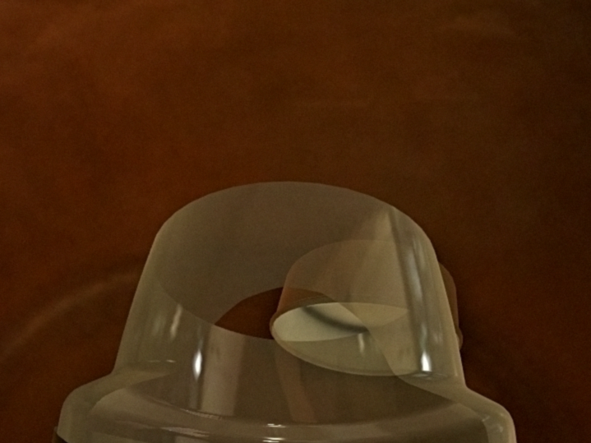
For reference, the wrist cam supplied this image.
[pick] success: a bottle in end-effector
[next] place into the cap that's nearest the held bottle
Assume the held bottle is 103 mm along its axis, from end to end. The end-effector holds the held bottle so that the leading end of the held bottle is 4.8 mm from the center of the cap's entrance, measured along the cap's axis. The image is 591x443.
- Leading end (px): [292, 292]
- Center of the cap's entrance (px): [364, 347]
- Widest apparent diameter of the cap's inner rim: 186 px
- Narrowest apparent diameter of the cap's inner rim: 73 px
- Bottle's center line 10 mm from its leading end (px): [289, 369]
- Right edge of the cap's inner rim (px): [452, 356]
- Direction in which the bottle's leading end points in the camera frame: [0.02, -0.77, 0.64]
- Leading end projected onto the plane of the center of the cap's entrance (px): [300, 262]

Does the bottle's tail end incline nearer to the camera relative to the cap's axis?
No

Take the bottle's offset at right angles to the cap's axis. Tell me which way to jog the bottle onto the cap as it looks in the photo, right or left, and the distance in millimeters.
Right, 12.5 millimeters

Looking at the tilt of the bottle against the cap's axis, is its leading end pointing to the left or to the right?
Left

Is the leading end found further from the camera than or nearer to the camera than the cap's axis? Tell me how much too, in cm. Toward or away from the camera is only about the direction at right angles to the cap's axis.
2.71 cm nearer

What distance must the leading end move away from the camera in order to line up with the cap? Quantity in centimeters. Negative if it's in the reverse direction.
2.71
